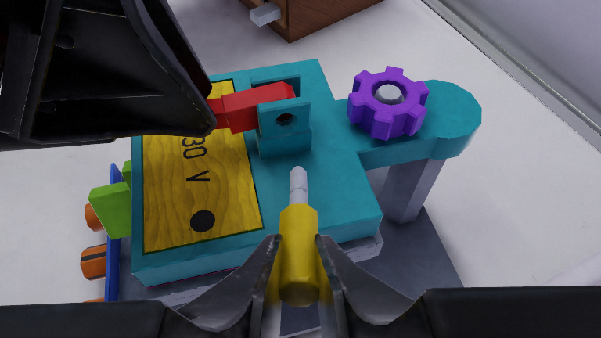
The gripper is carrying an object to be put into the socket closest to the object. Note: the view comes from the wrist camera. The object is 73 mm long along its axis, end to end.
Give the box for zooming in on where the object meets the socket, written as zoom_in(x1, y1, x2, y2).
zoom_in(210, 90, 360, 240)
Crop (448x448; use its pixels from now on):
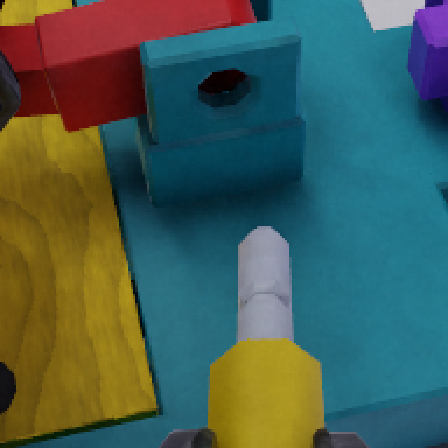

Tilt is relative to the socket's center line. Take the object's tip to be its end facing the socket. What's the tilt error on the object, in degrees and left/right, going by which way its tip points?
8° right

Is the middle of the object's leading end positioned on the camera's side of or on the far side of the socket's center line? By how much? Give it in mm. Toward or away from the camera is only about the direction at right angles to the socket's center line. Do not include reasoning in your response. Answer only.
camera's side, 1 mm

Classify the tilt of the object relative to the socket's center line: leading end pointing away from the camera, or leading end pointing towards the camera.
away

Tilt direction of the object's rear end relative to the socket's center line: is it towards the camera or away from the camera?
towards
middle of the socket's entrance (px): (226, 93)
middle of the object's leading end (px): (263, 238)
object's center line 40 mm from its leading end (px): (266, 407)
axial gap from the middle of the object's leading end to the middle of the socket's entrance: 33 mm
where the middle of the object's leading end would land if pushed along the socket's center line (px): (222, 91)
